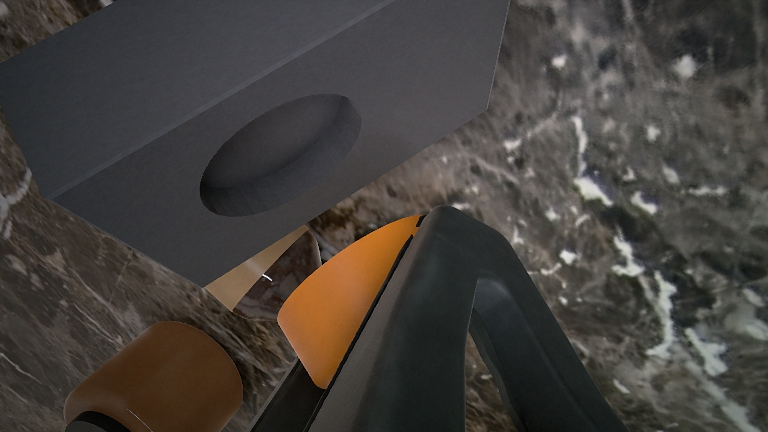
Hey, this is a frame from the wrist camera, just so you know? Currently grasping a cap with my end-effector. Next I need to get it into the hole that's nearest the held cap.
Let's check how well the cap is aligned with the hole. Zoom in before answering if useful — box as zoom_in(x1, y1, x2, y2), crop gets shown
zoom_in(0, 0, 420, 420)
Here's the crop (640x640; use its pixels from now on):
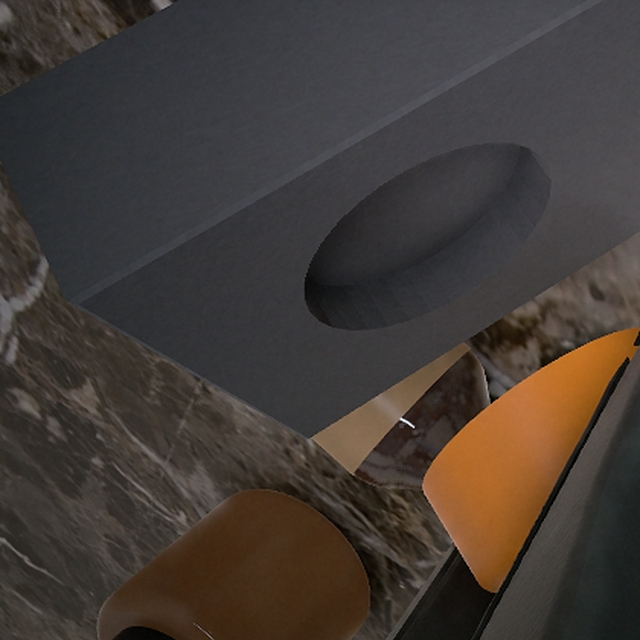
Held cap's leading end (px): [545, 416]
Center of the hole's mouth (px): [434, 244]
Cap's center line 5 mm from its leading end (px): [568, 450]
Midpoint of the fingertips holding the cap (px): [626, 435]
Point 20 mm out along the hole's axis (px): [512, 361]
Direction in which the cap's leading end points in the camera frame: [-0.56, -0.77, 0.31]
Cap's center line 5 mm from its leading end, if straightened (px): [567, 450]
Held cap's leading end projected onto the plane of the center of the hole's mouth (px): [423, 230]
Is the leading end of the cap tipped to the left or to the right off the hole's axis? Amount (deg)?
Left, 1°
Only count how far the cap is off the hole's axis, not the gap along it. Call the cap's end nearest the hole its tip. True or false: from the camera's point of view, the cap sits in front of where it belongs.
True
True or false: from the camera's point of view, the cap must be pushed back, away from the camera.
True
